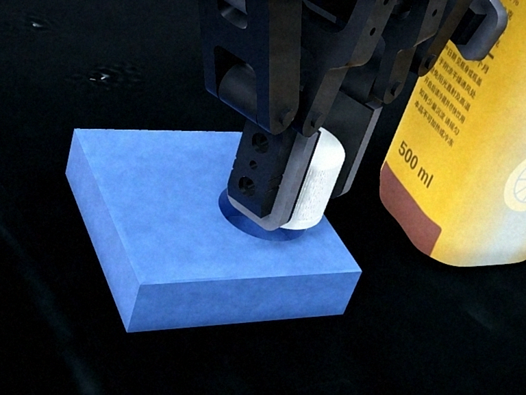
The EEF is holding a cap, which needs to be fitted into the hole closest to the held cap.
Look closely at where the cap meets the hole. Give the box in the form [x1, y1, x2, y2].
[150, 120, 350, 320]
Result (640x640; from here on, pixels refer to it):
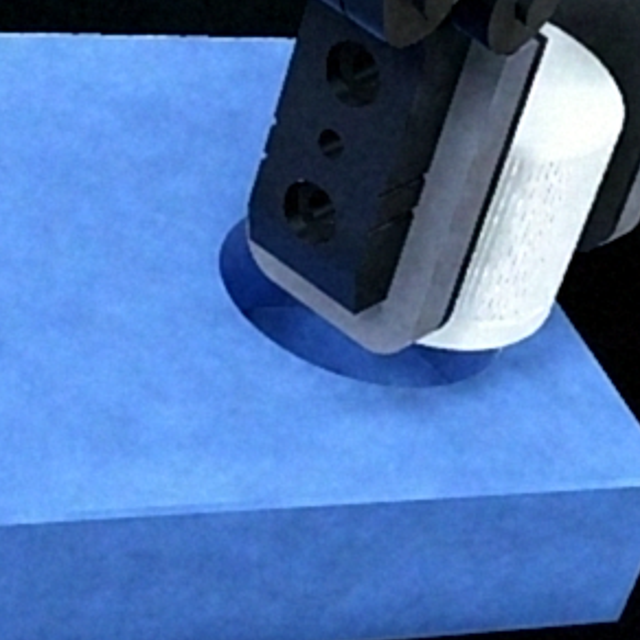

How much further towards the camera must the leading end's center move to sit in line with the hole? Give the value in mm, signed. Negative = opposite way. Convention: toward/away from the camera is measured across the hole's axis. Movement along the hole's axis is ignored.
-3.5

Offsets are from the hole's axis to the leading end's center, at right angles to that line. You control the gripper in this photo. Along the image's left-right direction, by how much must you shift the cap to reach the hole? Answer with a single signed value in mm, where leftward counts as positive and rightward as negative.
+4.6 mm

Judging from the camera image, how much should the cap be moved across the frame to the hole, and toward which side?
4.6 mm toward the left

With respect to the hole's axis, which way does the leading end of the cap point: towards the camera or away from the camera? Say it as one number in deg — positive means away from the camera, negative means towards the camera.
0

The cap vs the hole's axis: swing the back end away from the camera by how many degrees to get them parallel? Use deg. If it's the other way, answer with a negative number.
0

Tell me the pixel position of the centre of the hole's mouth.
(363, 291)

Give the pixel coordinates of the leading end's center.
(419, 263)

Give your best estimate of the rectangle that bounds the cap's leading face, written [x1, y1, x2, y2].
[287, 180, 551, 350]

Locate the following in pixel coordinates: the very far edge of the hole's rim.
(391, 216)

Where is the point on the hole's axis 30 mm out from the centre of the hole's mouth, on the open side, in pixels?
(444, 61)

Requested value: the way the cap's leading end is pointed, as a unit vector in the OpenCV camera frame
[-0.27, 0.79, 0.55]

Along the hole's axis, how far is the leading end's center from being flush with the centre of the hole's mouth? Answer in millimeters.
8.1 mm

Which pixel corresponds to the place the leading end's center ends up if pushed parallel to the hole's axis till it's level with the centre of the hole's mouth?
(398, 323)

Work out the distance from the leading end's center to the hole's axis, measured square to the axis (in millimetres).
5.8
